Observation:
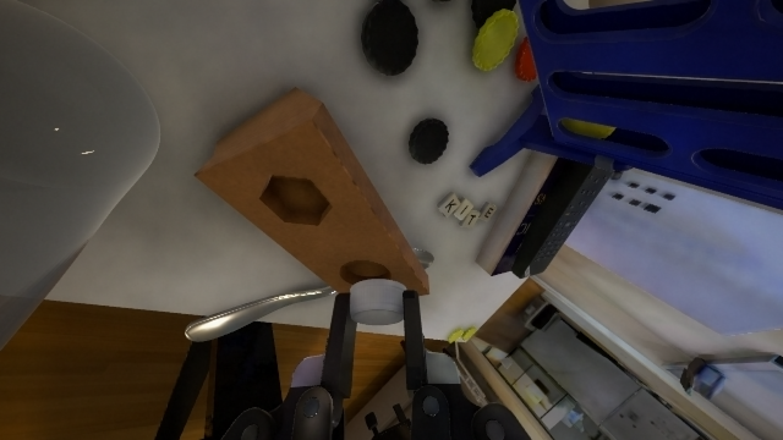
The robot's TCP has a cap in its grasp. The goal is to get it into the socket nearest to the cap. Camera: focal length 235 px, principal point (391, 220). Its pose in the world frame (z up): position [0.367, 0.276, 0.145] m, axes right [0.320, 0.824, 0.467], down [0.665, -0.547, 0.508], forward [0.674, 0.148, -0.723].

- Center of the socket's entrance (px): (365, 275)
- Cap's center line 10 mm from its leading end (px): (378, 311)
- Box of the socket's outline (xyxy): [339, 260, 391, 287]
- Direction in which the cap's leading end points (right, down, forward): [-0.01, -0.78, 0.63]
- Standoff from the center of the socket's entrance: 15.6 mm
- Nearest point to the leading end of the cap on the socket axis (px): (361, 300)
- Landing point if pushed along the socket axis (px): (380, 264)
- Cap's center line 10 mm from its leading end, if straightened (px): (377, 310)
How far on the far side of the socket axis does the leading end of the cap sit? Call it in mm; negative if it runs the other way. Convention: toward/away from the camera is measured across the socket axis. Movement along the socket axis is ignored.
-12.9
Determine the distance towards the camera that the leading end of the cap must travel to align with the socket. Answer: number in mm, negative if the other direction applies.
-12.9
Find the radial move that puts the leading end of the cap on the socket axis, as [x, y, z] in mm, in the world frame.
[8.2, -10.9, -6.8]
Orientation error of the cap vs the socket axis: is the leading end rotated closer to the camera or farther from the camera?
Closer
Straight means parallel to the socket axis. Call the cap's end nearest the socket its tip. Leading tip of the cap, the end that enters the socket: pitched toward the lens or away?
Toward the lens
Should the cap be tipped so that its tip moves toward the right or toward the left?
Its tip should move toward the right.
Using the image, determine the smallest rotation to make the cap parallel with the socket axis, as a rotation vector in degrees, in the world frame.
[1, -5, -3]
